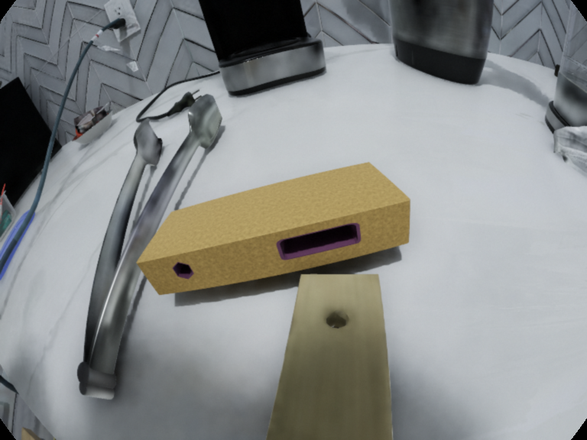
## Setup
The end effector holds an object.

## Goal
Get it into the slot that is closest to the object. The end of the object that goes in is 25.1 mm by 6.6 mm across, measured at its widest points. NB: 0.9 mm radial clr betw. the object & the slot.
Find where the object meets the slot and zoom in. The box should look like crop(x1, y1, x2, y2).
crop(170, 80, 530, 440)
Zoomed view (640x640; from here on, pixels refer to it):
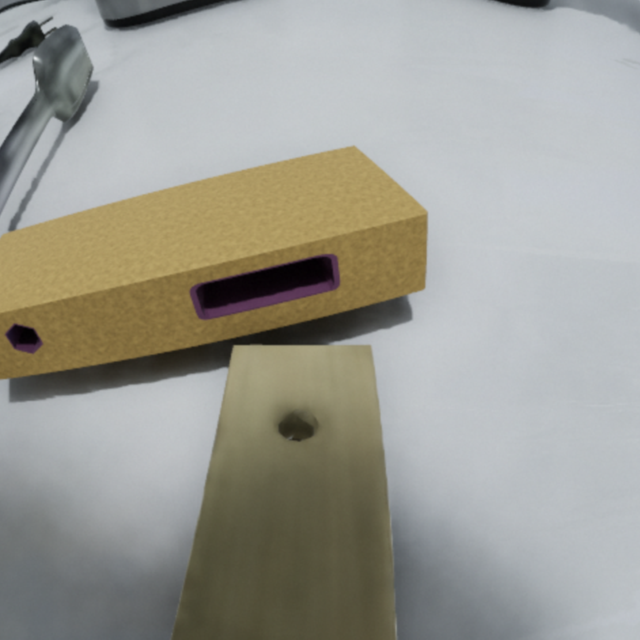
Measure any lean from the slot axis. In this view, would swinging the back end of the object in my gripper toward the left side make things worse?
Yes
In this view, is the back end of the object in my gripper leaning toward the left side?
Yes
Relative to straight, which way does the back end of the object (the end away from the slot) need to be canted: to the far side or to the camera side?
Far side
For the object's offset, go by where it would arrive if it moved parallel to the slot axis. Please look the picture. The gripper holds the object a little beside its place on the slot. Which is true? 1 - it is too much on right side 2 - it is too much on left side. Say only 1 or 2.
1
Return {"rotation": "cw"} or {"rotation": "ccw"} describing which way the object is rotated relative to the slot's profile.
{"rotation": "cw"}
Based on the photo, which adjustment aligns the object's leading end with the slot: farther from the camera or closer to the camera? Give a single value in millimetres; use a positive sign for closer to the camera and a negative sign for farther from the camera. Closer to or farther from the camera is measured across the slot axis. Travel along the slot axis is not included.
+7.9
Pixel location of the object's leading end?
(302, 355)
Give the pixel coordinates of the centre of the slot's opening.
(266, 287)
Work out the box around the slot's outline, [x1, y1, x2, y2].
[193, 253, 334, 318]
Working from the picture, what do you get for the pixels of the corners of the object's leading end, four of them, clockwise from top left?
(233, 339), (372, 341), (368, 369), (235, 367)
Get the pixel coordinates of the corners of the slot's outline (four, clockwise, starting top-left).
(193, 286), (331, 253), (334, 288), (204, 318)
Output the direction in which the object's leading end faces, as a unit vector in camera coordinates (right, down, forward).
[0.16, -0.39, 0.91]
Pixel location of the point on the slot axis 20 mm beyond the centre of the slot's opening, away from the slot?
(285, 360)
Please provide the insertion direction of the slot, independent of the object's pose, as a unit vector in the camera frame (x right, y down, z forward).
[-0.06, -0.50, 0.87]
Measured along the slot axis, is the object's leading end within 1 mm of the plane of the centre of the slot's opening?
no
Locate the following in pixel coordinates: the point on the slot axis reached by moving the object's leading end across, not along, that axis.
(277, 329)
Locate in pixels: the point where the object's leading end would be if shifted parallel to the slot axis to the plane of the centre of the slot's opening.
(289, 313)
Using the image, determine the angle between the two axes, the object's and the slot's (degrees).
15 deg
